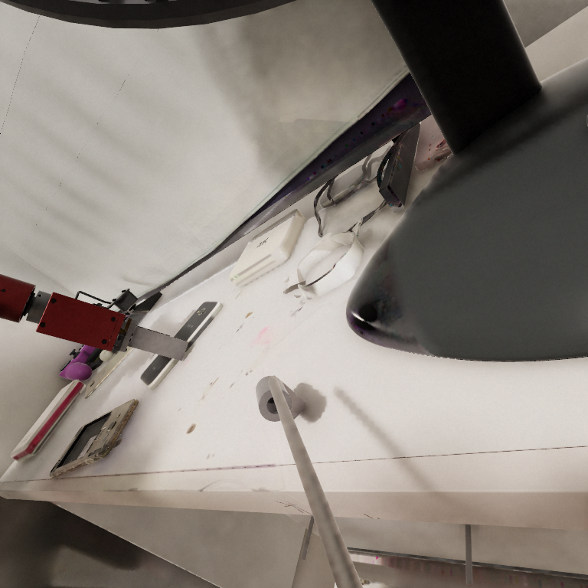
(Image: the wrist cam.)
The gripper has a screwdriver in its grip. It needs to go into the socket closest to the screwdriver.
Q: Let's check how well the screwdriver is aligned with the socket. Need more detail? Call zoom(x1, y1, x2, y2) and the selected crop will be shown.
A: zoom(200, 290, 350, 440)
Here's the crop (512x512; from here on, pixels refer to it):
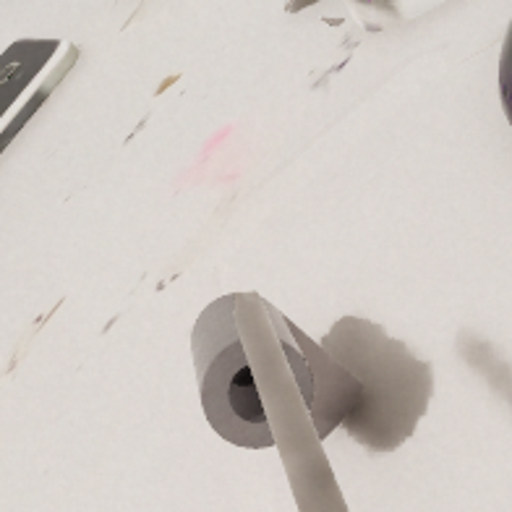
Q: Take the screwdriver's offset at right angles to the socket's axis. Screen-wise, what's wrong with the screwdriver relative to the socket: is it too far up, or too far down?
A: It's too far up on the screen.
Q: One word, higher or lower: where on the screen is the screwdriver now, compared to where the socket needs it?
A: higher
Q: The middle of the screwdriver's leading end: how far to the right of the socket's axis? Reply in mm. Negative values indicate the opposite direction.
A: -4
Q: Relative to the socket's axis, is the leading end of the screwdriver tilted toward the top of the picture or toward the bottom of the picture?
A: up
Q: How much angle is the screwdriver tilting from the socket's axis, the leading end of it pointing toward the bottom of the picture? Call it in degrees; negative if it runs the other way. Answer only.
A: -9
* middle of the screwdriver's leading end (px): x=242, y=293
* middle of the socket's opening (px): x=258, y=392
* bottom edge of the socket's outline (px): x=257, y=422
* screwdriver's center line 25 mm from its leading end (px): x=266, y=359
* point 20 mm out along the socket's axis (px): x=271, y=430
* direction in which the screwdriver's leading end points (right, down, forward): [-0.19, -0.13, 0.97]
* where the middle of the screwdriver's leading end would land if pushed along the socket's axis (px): x=235, y=278
